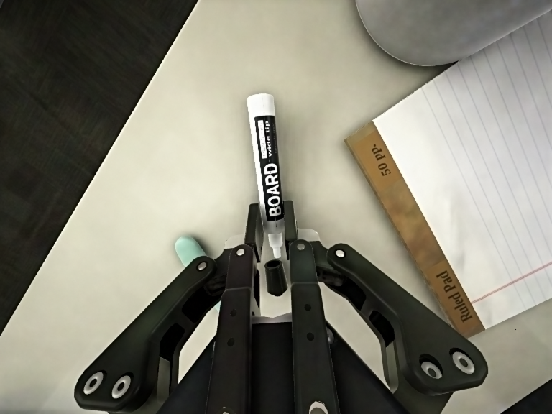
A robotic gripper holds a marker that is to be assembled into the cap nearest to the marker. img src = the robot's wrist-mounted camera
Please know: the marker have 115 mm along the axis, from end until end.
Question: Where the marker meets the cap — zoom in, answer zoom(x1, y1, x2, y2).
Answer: zoom(230, 180, 330, 280)
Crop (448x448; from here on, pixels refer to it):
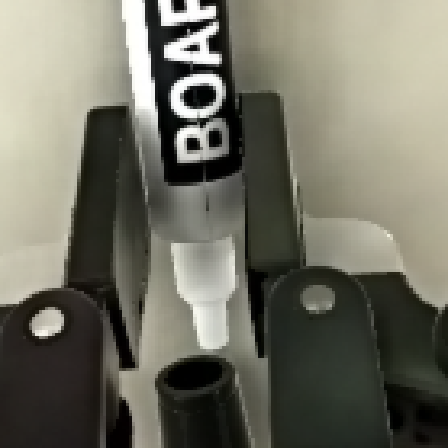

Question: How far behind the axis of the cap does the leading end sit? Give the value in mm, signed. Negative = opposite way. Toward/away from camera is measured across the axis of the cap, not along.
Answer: -3.5

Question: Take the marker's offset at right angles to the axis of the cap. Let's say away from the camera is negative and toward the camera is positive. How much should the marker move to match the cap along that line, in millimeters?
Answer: -3.5 mm

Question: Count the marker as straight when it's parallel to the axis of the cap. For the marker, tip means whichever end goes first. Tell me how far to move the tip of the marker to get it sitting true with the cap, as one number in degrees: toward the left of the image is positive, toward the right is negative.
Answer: -3°

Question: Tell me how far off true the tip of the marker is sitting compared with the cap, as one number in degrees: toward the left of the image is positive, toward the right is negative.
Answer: 3°

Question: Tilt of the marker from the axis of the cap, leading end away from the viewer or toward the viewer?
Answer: Away
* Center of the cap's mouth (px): (194,374)
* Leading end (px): (213,346)
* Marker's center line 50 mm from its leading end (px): (184,79)
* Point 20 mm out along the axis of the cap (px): (177,275)
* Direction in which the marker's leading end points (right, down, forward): [0.10, 0.95, 0.28]
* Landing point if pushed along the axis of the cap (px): (219,380)
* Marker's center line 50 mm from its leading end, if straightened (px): (168,76)
